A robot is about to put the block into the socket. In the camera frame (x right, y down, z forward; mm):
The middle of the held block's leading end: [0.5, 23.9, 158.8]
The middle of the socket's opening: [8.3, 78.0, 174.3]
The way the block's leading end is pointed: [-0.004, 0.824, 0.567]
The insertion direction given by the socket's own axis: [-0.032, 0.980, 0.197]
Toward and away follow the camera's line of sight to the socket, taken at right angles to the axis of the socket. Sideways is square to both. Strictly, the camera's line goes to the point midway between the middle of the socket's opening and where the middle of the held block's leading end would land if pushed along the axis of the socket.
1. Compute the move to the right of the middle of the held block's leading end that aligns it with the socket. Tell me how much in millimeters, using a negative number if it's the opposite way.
9.3
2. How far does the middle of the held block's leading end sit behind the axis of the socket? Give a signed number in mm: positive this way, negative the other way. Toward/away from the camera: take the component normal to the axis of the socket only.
-5.0
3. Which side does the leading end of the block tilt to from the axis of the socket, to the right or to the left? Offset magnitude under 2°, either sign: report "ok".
ok
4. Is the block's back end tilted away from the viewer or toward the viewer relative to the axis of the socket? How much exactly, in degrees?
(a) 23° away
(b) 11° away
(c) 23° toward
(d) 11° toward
c
